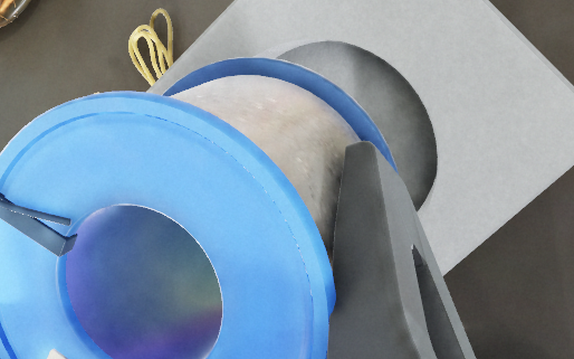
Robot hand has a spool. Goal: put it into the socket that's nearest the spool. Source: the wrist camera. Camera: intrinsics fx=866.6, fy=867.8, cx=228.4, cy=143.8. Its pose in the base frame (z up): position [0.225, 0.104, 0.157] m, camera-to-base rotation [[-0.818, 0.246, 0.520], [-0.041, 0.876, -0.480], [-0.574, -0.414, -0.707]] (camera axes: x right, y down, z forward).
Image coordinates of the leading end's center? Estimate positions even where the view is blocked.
(260, 200)
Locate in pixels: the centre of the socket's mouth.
(314, 159)
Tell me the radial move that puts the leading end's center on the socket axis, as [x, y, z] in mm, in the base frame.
[-3.2, -1.5, 0.0]
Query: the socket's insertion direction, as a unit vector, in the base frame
[0.27, -0.56, -0.78]
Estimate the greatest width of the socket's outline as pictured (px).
241 px
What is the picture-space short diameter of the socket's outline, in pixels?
235 px
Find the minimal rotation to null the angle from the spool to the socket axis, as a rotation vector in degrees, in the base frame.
[4, -8, 7]
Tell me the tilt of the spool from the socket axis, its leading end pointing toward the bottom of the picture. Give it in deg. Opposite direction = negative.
-7
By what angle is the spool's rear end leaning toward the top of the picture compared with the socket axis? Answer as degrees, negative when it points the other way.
-7
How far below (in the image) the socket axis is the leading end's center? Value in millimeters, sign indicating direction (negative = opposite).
2
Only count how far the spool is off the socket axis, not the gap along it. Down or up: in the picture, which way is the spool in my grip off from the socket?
down
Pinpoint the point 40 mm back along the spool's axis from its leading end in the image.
(141, 291)
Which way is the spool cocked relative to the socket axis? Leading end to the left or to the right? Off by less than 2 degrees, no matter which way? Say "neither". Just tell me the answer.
right
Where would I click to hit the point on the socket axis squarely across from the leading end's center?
(277, 187)
